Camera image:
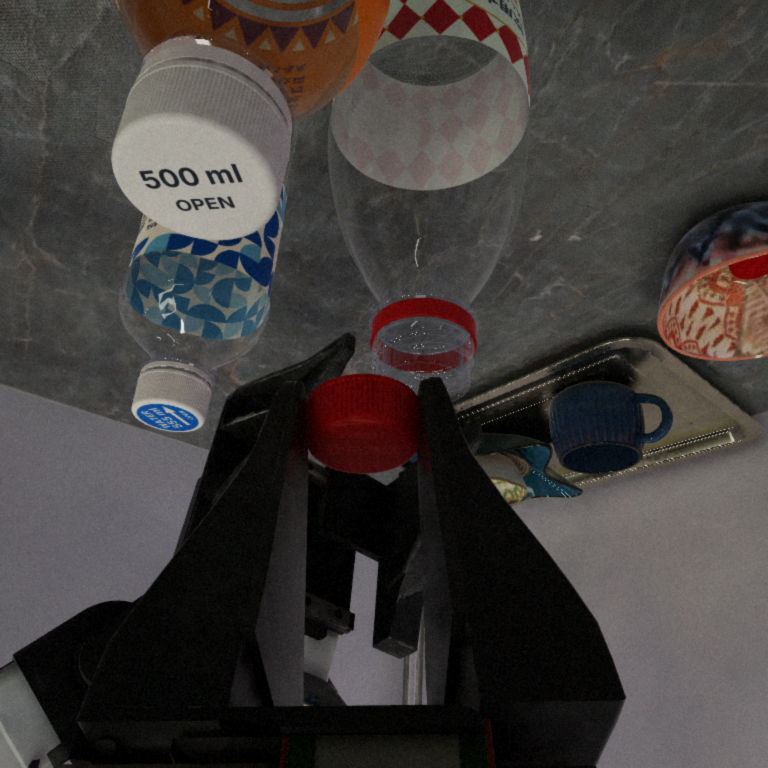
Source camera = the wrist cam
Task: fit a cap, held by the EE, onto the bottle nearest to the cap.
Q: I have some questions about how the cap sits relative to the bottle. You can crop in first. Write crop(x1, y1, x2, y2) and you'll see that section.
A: crop(190, 220, 570, 600)
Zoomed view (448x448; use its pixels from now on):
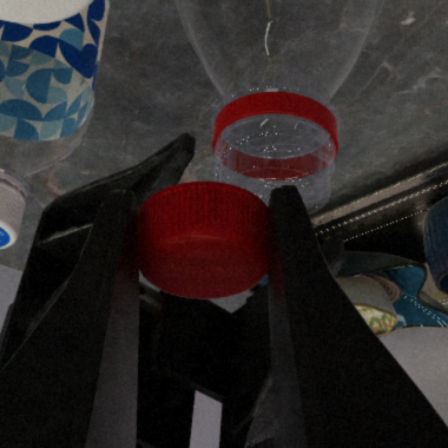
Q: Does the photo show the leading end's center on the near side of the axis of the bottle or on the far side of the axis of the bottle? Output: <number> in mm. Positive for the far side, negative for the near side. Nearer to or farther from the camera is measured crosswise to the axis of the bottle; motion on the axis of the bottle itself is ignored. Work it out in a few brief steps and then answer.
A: Leading end at [204, 220], bottle at [273, 194]
Gap along the axis ≈ 5.6 mm
Pushed straight on, it lands at [206, 197]
Its miss has a component of 6.5 px to the far side
Scale that way ≈ 2.25 px/mm
Offset = 6.5 / 2.25 = 2.9 mm
So: 2.9
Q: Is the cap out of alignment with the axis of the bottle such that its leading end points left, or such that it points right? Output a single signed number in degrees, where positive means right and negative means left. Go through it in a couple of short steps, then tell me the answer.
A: Leading end at [204, 220]
10 mm back along its center line: [204, 260]
If it were straight, that would be at [201, 262]
The difference has a component of 2.7 px right
At about 4.78 px/mm, that's 2.7 / 4.78 = 0.6 mm
Its back end leans asin(0.6 / 10) = 3° that way, so its leading end points left
So: -3
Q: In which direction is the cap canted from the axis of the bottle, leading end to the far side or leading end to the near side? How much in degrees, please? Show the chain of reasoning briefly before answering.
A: If it were straight, the cap would be seen about 63° from end-on
It's seen about 56° from end-on
Its back end leans 63 - 56 = 7° to the near side, so its leading end points to the far side
So: far side, 7°
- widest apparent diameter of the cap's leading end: 132 px
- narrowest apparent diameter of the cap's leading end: 73 px
